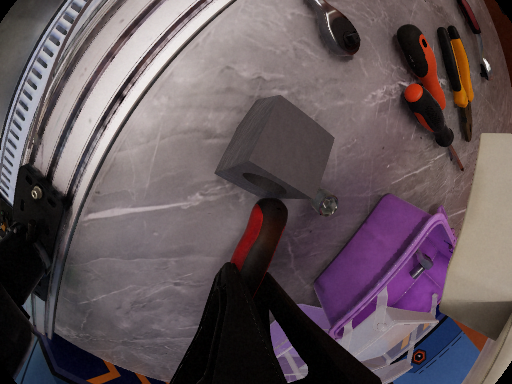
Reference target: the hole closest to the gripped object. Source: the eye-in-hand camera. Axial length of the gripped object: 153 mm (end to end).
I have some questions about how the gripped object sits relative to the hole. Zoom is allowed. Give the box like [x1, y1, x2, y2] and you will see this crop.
[190, 130, 360, 300]
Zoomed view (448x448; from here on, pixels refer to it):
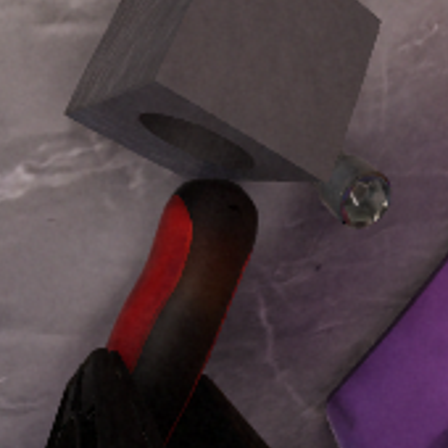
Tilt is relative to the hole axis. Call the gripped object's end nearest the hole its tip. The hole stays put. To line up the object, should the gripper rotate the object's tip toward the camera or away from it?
Rotate the tip 3° toward the camera.
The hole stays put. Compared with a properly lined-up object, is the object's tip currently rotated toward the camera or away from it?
The tip is rotated 3° away from the camera.
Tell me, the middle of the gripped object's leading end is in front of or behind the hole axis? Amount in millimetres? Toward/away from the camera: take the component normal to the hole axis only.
Behind, 7.2 mm
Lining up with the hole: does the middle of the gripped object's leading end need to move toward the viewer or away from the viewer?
Toward
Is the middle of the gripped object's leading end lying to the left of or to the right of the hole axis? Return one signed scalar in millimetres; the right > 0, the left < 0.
8.8
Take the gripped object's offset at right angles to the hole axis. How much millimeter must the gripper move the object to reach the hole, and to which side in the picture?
8.8 mm to the left
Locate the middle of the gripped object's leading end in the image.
(226, 184)
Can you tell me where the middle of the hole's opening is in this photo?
(196, 142)
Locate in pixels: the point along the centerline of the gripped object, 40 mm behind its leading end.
(151, 365)
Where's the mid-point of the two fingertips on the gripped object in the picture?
(140, 388)
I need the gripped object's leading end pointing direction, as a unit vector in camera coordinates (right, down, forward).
[0.38, -0.89, 0.25]
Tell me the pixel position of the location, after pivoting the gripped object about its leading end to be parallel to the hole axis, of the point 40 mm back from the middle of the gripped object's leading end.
(150, 363)
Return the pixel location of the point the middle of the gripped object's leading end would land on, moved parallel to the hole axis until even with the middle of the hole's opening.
(233, 167)
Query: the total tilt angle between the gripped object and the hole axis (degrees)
3 deg
